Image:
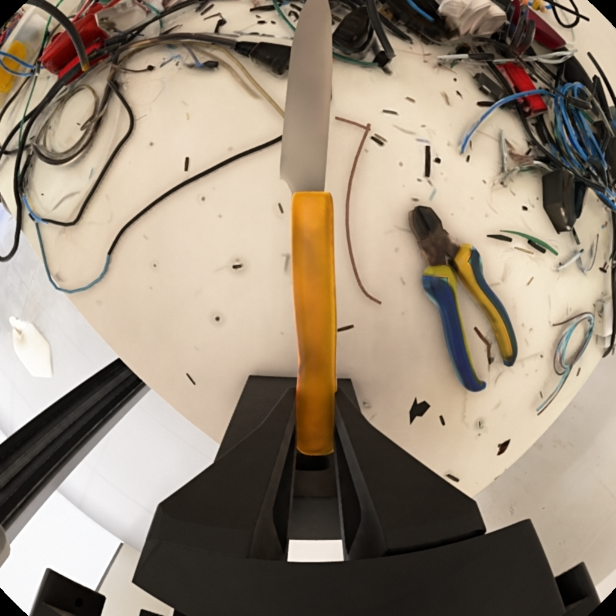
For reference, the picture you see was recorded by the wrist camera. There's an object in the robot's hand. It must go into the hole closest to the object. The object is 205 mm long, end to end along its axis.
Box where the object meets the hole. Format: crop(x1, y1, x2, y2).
crop(220, 270, 450, 500)
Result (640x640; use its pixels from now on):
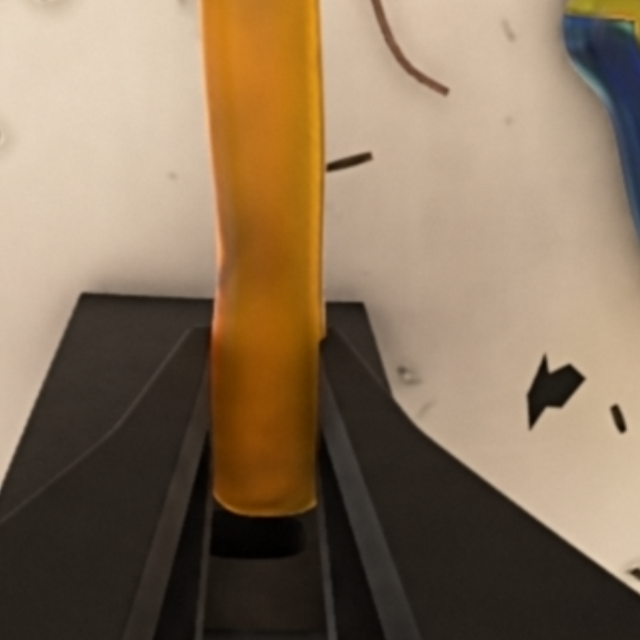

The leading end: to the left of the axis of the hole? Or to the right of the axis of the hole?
right

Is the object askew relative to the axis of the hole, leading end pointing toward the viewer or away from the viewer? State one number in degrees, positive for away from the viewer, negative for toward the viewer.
0

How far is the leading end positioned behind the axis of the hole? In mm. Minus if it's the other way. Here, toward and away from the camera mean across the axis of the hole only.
-1.9
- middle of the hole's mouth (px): (246, 533)
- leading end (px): (268, 504)
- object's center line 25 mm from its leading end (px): (267, 372)
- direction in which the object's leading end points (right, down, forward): [0.02, 0.97, 0.22]
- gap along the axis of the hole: 8.6 mm
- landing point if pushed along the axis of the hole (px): (265, 542)
